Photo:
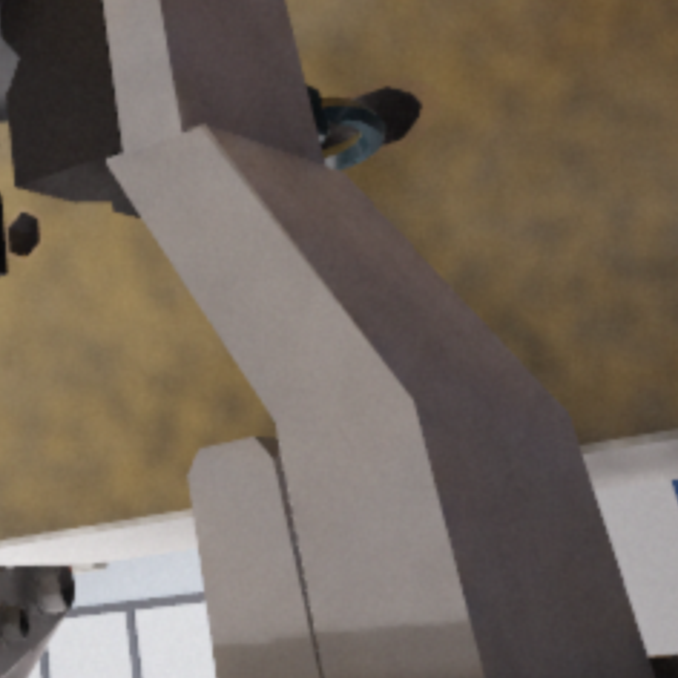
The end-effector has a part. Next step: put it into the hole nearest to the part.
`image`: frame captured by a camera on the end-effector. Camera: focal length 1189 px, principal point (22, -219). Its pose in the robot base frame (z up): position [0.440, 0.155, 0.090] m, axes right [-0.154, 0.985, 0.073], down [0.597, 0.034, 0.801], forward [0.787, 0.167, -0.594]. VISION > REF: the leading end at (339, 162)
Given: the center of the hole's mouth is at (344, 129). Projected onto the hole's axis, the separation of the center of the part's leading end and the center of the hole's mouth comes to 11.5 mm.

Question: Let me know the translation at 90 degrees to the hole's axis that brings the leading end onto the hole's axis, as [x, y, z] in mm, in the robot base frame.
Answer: [2.7, -2.3, -7.7]
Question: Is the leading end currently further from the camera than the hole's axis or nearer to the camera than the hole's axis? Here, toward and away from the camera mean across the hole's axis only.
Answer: nearer
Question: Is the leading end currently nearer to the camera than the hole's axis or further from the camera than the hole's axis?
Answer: nearer
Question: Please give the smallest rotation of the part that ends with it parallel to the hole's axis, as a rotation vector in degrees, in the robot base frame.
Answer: [1, -1, 0]
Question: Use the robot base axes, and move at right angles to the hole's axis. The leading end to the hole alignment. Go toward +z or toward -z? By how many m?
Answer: -z, 0.008 m
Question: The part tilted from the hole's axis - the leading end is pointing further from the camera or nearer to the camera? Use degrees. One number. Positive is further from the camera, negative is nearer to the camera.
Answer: 1
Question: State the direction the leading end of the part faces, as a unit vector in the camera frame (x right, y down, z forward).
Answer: [0.65, 0.39, 0.65]
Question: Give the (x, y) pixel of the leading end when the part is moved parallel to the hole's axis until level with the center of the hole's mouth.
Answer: (383, 181)
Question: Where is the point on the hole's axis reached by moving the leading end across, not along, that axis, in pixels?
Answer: (299, 108)
